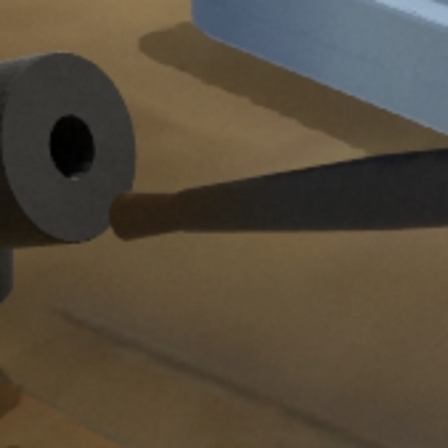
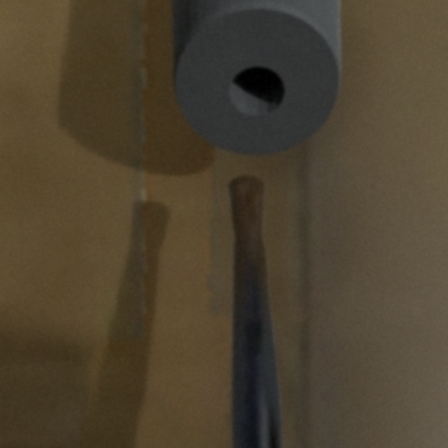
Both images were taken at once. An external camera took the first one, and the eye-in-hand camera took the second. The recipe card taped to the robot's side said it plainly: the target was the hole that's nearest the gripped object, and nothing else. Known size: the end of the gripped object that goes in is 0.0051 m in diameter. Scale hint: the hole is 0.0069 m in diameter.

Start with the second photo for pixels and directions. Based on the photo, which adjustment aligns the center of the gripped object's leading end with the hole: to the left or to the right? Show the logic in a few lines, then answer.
Leading end at [246, 188], hole at [257, 92]
Gap along the axis ≈ 6.4 mm
Pushed straight in, it lands at [245, 142]
Its miss has a component of 12.7 px to the left
Scale that way ≈ 7.58 px/mm
Offset = 12.7 / 7.58 = 1.7 mm
So: right

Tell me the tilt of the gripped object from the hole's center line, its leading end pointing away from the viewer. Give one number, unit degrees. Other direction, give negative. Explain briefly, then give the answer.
If it were straight, the gripped object would be seen about 54° from end-on
It's seen about 55° from end-on
Its rear end leans 55 - 54 = 1° away from the viewer, so its leading end points toward the viewer
So: -1

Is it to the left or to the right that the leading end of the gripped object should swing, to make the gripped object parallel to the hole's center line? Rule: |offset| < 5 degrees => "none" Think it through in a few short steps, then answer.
Leading end at [246, 188]
30 mm back along its center line: [252, 406]
If it were straight, that would be at [249, 406]
The difference has a component of 2.3 px to the right
At about 7.16 px/mm, that's 2.3 / 7.16 = 0.3 mm
Its rear end leans asin(0.3 / 30) = 1° that way, so its leading end points to the left
So: none

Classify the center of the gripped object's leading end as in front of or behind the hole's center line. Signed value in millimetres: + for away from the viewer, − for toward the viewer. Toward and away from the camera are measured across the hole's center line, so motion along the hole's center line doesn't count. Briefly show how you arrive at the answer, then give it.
The second photo: leading end at [246, 188], hole at [257, 92]
The first photo: leading end at [125, 216], hole at [72, 146]
Let g be the gap along the axis, d the offset away from the second photo's camera, and s the offset to the right in the second photo
s ≈ -1.7 mm
In the second photo it looks 9.9 mm out along the axis: 0.75 g + 0.66 d + 0.01 s = 9.9
In the first photo it looks 8.0 mm across the axis (down is positive): 0.98 d - 0.2 s = 8.0
Solving: g = 6.3 mm, d = 7.8 mm
So: 7.8

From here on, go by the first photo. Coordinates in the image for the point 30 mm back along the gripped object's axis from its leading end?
[368, 195]

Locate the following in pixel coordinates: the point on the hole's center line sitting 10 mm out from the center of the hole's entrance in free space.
[142, 137]

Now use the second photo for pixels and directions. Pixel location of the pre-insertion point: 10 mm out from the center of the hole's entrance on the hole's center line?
[258, 172]

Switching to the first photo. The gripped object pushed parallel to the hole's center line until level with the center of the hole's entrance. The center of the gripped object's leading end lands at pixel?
[81, 220]

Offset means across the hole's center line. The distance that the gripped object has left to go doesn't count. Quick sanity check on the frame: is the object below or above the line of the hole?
Below

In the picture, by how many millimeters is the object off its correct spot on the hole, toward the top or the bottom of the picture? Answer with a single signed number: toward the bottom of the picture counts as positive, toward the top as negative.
+8.0 mm
